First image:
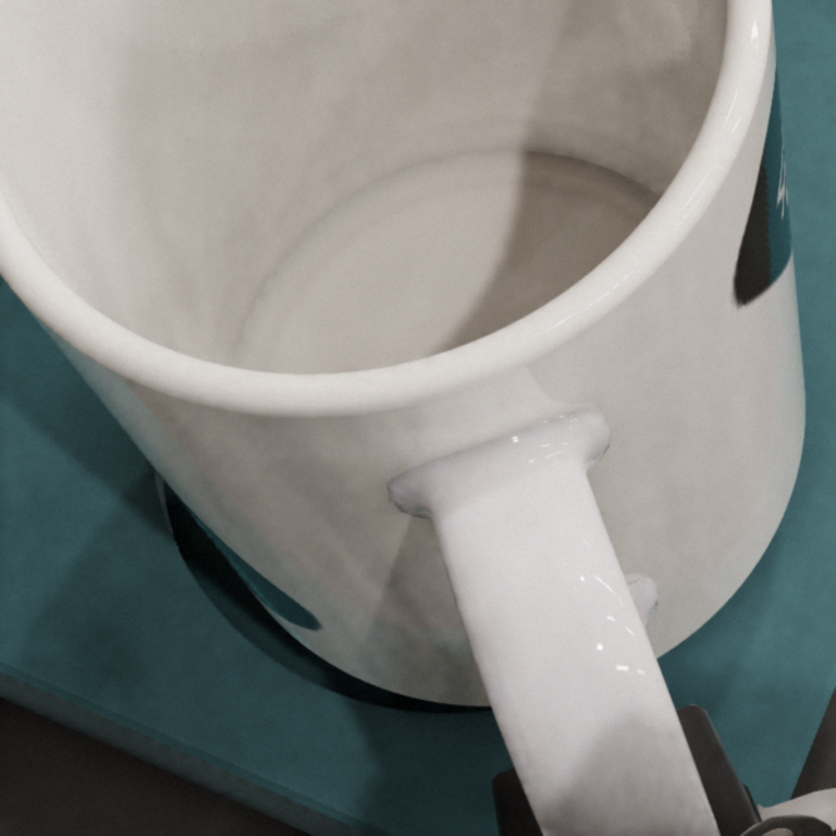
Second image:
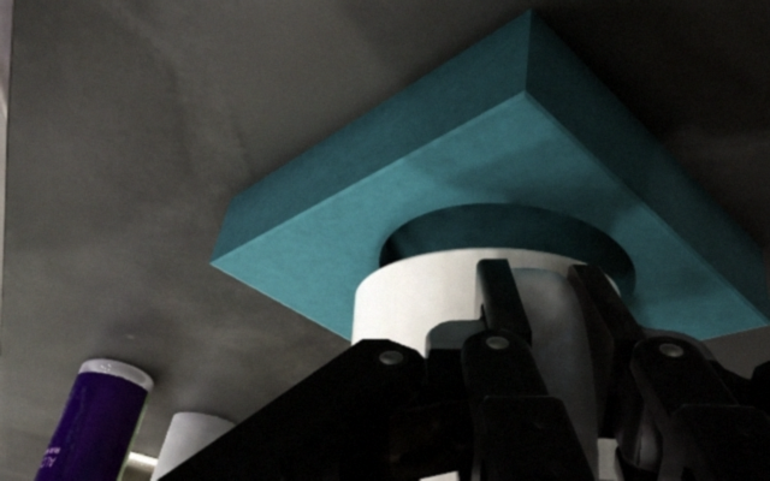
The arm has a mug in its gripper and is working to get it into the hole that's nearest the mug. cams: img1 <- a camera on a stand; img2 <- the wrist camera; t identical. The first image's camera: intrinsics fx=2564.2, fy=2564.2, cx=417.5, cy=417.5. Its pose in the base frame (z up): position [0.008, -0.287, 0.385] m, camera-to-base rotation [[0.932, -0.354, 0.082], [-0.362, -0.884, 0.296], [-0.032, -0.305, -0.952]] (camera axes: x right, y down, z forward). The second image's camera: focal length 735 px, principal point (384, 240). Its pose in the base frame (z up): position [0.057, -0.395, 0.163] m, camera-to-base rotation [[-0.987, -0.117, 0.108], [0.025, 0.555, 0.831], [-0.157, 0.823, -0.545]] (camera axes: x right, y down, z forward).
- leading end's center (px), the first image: (500, 417)
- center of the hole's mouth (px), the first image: (447, 420)
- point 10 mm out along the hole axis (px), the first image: (445, 398)
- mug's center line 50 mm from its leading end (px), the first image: (436, 259)
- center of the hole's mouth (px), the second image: (503, 279)
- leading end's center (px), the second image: (484, 300)
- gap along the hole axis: 13 mm
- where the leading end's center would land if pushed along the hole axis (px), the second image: (487, 267)
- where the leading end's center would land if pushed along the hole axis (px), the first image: (500, 444)
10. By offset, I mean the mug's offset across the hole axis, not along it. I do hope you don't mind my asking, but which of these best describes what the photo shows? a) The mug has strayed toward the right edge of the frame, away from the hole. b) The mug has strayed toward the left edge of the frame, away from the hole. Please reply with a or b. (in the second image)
b
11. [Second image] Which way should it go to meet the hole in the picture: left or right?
Right
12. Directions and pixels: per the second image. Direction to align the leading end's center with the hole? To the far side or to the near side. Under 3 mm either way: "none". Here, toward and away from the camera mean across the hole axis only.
far side
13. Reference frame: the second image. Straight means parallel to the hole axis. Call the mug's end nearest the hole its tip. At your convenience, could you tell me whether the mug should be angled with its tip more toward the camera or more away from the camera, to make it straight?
Away
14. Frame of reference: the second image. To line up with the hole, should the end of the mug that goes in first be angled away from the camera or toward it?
away
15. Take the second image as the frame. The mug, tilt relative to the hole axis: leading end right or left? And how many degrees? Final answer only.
left, 6°
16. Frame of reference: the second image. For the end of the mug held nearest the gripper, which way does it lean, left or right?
right
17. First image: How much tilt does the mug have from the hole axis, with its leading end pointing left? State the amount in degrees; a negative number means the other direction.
-9
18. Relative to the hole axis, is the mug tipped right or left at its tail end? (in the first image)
left
